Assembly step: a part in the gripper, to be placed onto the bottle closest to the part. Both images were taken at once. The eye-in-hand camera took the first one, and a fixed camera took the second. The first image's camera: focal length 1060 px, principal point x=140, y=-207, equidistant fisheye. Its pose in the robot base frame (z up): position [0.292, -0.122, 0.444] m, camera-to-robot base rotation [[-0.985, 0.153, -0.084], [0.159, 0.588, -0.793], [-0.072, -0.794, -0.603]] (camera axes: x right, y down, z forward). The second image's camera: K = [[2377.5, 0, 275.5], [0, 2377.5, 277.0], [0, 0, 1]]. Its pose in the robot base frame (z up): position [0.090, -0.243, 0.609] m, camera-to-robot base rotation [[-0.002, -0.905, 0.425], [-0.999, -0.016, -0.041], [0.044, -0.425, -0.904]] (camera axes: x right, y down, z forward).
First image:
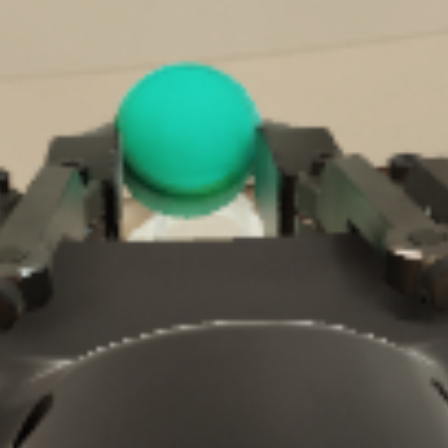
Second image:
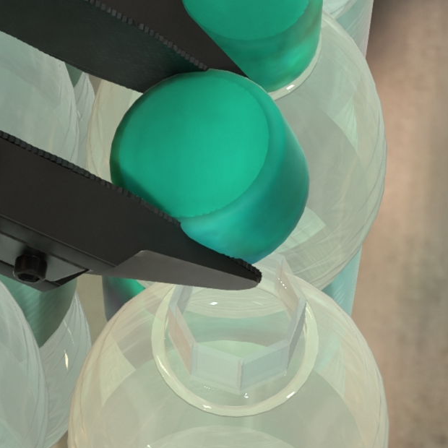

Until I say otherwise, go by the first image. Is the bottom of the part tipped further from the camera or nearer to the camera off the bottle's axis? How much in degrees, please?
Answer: 17.0° further
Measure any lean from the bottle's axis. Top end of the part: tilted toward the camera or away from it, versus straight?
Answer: Toward
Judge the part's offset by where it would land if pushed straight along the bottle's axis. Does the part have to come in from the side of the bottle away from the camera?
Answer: No
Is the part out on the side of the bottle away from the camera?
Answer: No
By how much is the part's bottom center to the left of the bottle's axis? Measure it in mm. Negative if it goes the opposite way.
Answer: +3.2
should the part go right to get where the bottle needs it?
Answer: yes
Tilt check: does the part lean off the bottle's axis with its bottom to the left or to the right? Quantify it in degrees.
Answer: 3.7° left
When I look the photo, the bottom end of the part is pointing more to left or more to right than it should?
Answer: left
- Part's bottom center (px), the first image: x=185, y=152
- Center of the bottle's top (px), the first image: x=203, y=217
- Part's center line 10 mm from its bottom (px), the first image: x=186, y=138
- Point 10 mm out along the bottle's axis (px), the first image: x=201, y=197
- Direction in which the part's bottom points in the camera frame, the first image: [0.00, 0.59, 0.81]
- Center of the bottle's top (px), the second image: x=237, y=301
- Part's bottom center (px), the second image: x=222, y=191
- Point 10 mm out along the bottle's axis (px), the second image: x=239, y=278
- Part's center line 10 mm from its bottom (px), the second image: x=206, y=166
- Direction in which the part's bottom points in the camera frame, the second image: [0.26, 0.39, 0.89]
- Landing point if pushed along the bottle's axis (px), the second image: x=218, y=283
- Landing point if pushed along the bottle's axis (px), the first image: x=191, y=232
